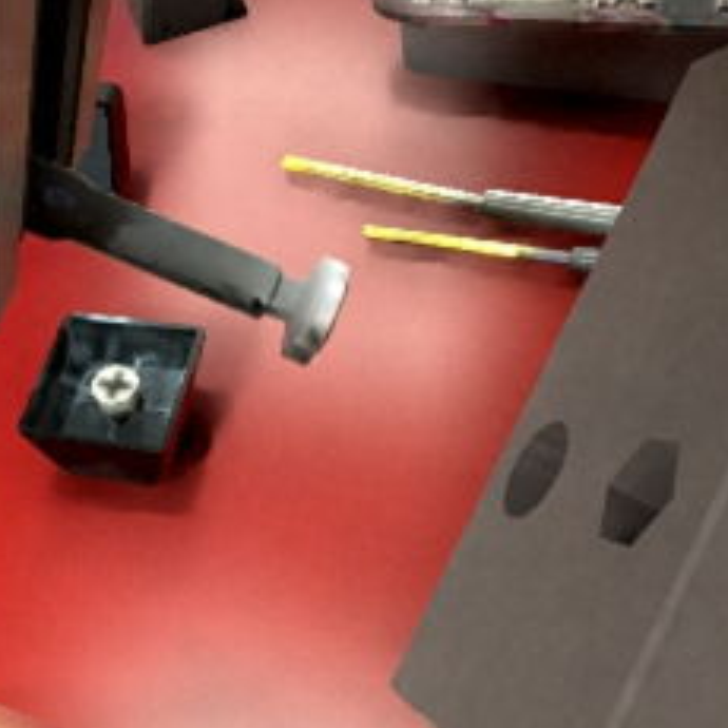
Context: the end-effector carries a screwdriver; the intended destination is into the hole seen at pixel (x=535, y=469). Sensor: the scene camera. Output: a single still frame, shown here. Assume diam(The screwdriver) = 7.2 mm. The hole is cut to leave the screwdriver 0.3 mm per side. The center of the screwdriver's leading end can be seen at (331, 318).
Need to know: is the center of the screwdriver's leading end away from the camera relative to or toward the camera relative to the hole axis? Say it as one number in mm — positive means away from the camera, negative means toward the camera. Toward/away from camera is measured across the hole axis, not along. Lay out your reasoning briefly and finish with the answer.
Leading end at (331, 318), hole at (535, 469)
Gap along the axis ≈ 19.3 mm
Pushed straight in, it lands at (583, 450)
Its miss has a component of 32.5 px toward the camera
Scale that way ≈ 6.01 px/mm
Offset = 32.5 / 6.01 = 5.4 mm
=> -5.4
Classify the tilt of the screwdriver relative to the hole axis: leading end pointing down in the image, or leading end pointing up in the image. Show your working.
Leading end at (331, 318)
20 mm back along its center line: (43, 198)
If it were straight, that would be at (53, 171)
The difference has a component of 28.4 px down in the image
At about 15.88 px/mm, that's 28.4 / 15.88 = 1.8 mm
Its tail end leans asin(1.8 / 20) = 5° that way, so its leading end points up in the image
=> Up
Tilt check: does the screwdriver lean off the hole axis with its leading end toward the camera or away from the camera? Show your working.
If it were straight, the screwdriver would be seen about 79° from end-on
It's seen about 82° from end-on
Its tail end leans 82 - 79 = 3° away from the camera, so its leading end points toward the camera
=> Toward
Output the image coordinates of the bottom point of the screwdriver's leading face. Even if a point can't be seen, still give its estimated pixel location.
(309, 369)
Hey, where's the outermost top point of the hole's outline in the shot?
(562, 421)
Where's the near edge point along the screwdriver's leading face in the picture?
(339, 321)
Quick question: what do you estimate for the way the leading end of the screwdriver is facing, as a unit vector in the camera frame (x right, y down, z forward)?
[0.92, 0.38, 0.07]
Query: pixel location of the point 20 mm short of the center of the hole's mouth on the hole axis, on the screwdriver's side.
(290, 341)
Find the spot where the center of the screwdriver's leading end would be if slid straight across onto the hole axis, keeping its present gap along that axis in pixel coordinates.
(299, 346)
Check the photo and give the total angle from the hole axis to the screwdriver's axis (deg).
6 degrees
